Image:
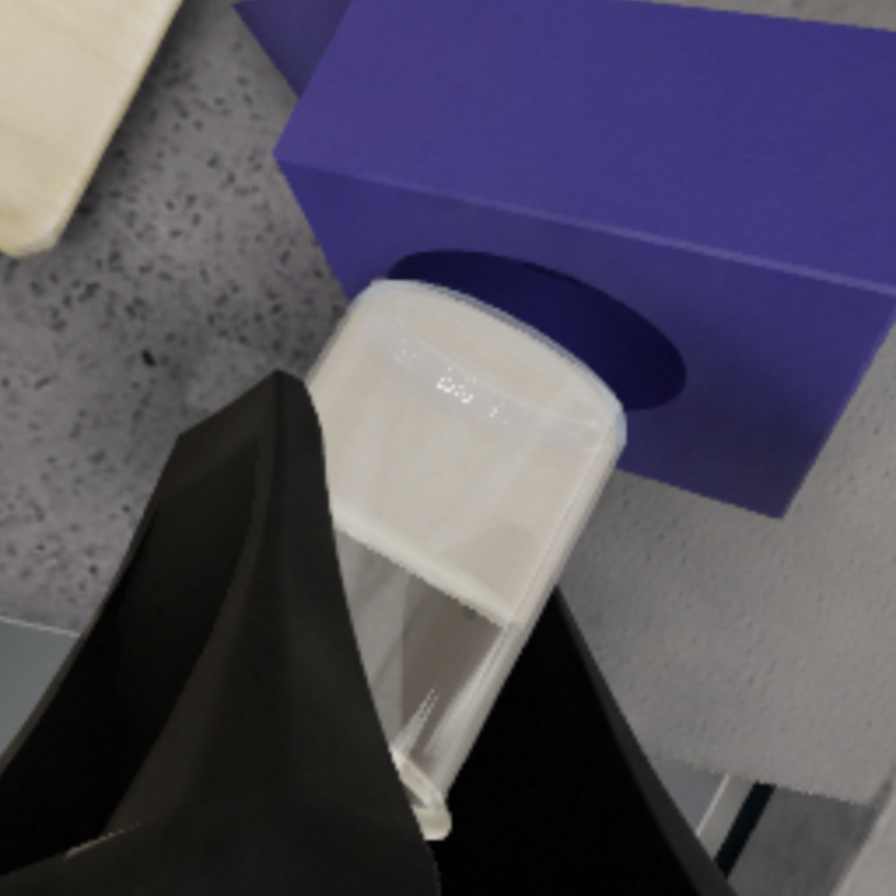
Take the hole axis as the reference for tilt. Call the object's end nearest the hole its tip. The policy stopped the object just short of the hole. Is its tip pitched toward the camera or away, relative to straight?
Its tip is pitched toward the camera.
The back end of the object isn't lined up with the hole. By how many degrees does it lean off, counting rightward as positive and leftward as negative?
-7°
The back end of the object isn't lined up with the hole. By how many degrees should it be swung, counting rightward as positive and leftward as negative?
+7°
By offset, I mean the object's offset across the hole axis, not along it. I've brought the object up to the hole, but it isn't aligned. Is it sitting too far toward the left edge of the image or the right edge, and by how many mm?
The left edge, 3 mm
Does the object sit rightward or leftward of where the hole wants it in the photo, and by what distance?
Leftward, 3 mm
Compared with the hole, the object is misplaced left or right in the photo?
Left
